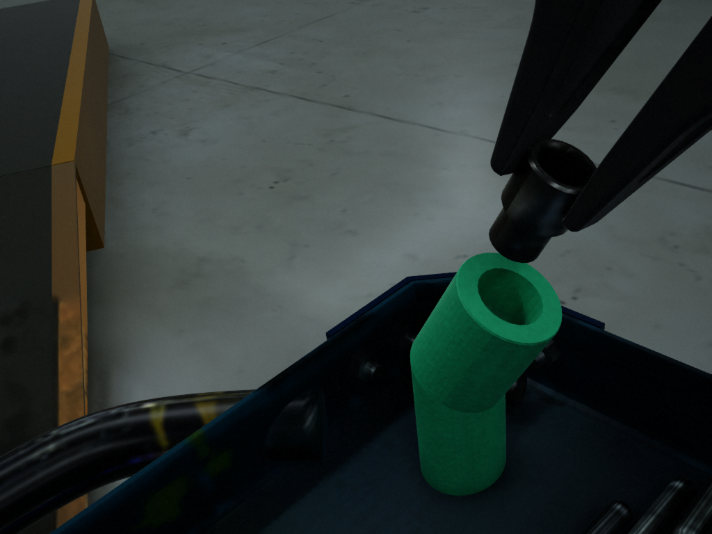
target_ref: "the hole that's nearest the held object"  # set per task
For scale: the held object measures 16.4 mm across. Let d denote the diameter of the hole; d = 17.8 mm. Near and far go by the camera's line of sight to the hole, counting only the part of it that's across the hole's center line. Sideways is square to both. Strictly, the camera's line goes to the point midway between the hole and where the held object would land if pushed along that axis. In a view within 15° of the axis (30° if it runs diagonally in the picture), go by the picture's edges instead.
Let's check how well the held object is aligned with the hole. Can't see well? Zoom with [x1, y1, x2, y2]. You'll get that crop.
[370, 100, 630, 360]
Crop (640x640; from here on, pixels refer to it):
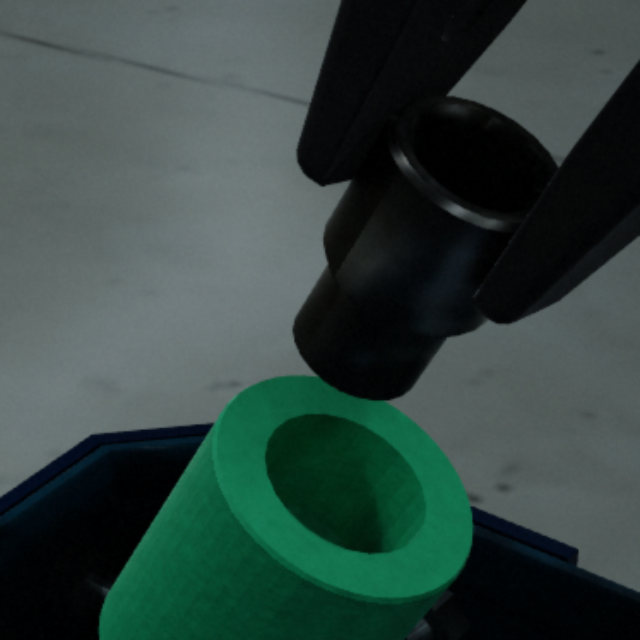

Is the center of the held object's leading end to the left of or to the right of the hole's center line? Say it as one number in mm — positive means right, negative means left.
-6.6

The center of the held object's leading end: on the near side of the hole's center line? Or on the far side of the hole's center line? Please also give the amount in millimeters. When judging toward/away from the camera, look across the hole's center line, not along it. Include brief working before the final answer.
Leading end at (352, 353), hole at (346, 481)
Gap along the axis ≈ 19.6 mm
Pushed straight in, it lands at (266, 479)
Its miss has a component of 43.4 px to the near side
Scale that way ≈ 6.69 px/mm
Offset = 43.4 / 6.69 = 6.5 mm
Answer: 6.5 mm to the near side

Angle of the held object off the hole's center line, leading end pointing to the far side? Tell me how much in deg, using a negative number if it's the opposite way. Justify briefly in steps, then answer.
Leading end at (352, 353)
20 mm back along its center line: (452, 200)
If it were straight, that would be at (456, 201)
The difference has a component of 1.3 px to the near side
At about 6.63 px/mm, that's 1.3 / 6.63 = 0.2 mm
Its back end leans asin(0.2 / 20) = 1° that way, so its leading end points to the far side
Answer: +1

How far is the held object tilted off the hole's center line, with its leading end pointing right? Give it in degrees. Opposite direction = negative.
+1
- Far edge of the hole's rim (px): (378, 434)
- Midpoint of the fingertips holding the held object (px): (420, 238)
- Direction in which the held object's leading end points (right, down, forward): [-0.28, 0.63, 0.72]
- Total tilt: 1 degree
